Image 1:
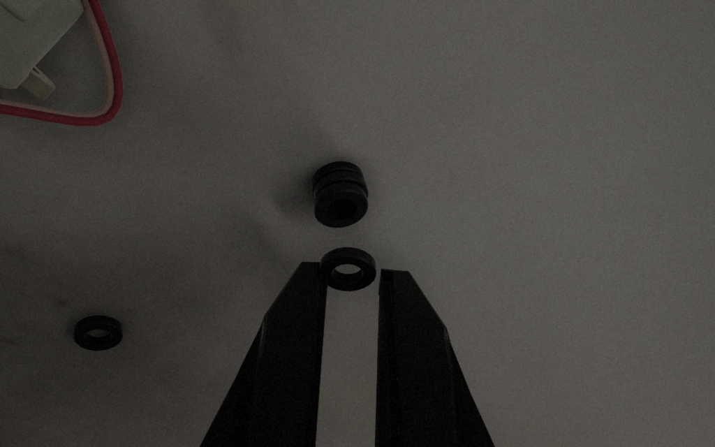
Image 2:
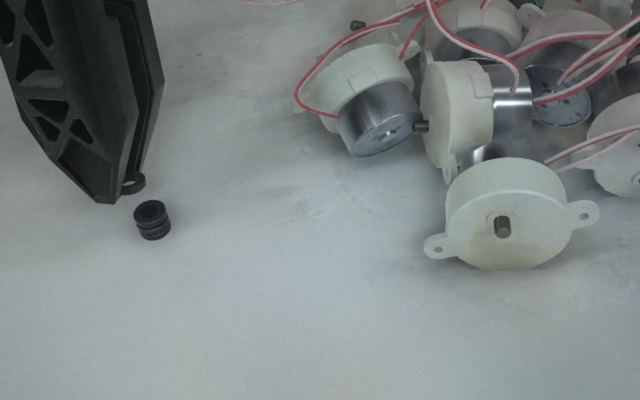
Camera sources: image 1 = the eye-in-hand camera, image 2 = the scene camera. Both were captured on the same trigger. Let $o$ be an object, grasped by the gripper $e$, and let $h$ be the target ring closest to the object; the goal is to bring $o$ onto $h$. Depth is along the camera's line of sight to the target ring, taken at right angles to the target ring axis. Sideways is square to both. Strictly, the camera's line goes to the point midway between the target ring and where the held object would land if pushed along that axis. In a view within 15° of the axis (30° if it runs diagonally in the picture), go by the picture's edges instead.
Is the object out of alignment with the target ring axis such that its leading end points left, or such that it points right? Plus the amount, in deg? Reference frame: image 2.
left, 6°
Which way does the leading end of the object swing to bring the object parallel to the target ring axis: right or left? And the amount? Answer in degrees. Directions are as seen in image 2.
right, 6°
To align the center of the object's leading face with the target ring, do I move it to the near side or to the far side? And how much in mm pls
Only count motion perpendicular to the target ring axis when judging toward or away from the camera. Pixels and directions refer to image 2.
near side, 2.3 mm
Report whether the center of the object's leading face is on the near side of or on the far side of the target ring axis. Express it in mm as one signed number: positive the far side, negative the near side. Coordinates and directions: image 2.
2.3
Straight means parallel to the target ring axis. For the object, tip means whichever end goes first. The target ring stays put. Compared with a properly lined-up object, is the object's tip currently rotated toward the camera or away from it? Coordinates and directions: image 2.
The tip is rotated 10° toward the camera.
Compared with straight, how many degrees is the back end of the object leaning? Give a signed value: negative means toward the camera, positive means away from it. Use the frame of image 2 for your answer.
+10°
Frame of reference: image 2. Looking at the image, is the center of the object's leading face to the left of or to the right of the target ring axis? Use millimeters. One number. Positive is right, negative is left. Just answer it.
-2.4
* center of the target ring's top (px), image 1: (341, 210)
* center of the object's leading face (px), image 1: (347, 264)
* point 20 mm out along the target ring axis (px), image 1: (363, 300)
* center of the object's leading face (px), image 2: (129, 186)
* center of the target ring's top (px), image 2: (149, 211)
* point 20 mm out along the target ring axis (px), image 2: (129, 161)
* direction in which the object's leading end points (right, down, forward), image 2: [0.08, 0.81, 0.58]
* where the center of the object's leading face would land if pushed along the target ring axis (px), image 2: (139, 209)
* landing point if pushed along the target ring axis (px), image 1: (338, 223)
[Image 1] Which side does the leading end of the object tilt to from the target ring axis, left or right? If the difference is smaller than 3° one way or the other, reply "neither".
right
